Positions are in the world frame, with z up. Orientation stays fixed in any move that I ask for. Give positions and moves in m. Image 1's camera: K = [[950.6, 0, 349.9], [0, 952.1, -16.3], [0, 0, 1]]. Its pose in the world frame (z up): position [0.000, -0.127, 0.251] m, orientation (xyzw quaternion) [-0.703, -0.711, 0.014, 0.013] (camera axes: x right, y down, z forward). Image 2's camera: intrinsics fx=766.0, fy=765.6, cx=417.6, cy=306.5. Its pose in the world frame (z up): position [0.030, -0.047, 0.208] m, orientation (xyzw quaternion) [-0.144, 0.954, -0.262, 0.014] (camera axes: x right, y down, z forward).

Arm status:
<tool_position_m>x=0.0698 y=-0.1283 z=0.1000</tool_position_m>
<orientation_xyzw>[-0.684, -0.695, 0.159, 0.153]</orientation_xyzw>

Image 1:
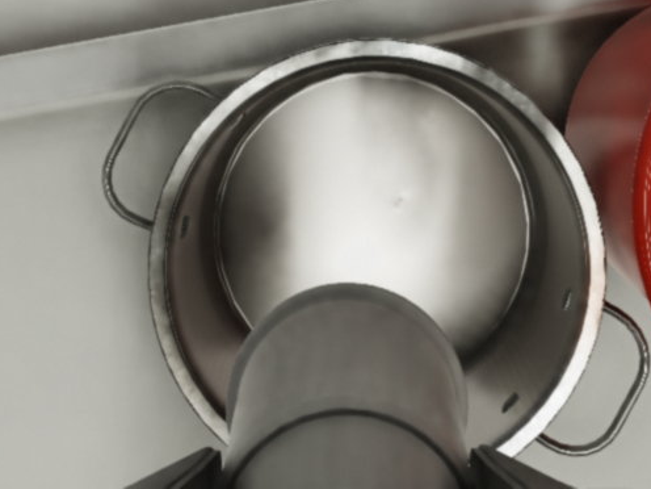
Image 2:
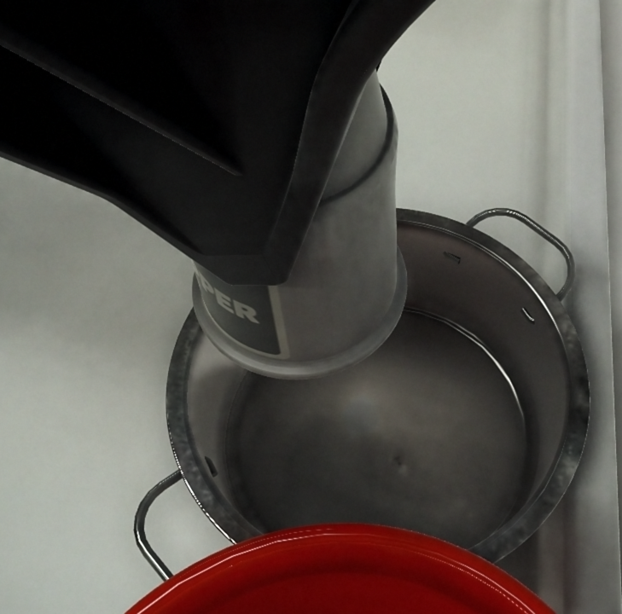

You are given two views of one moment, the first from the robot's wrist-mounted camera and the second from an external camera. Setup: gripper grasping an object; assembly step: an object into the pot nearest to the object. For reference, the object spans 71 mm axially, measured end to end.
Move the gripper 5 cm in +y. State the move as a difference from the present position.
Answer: x=0.0000 y=0.0500 z=0.0000

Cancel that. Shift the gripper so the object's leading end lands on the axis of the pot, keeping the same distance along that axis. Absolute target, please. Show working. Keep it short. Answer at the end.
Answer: Now at x=0.0698 y=-0.1283 z=0.1000
Move by x=-0.0203 y=0.0061 z=0.0000
x: 0.0698 - 0.0203 = 0.0495
y: -0.1283 + 0.0061 = -0.1222
z: 0.1000 + 0.0000 = 0.1000
So: x=0.0495 y=-0.1222 z=0.1000
